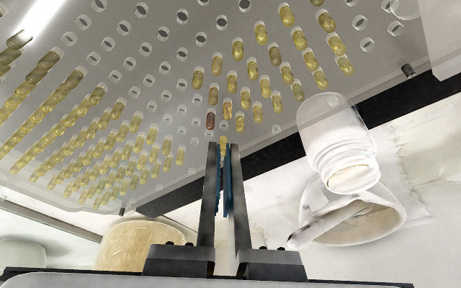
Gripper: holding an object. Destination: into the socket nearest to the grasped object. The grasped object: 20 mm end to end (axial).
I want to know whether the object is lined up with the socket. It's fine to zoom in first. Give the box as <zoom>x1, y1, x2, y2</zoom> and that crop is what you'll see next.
<zoom>160, 80, 260, 180</zoom>
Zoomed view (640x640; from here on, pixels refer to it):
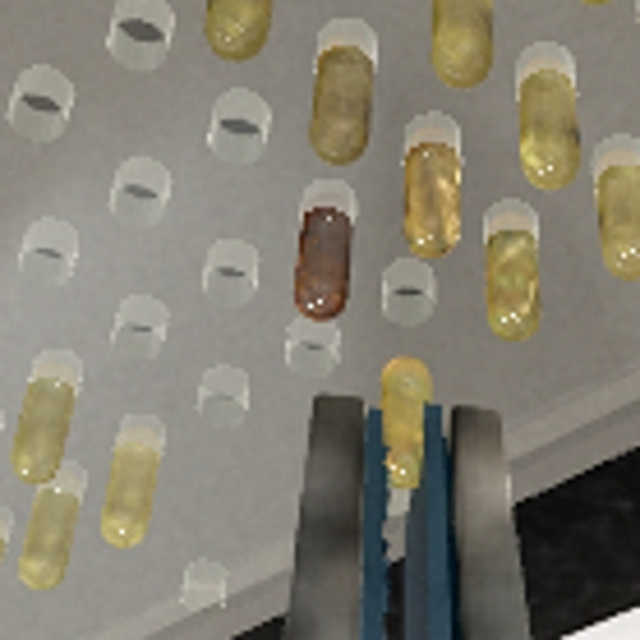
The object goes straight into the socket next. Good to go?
No. Move the object 5 mm closer to the camera. Then push it straight in.
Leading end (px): x=406, y=363
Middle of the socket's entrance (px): x=407, y=306
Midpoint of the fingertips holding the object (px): x=398, y=469
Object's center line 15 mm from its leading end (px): x=404, y=454
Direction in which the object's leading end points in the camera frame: [0.00, -0.72, 0.70]
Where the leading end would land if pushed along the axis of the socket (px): x=407, y=337
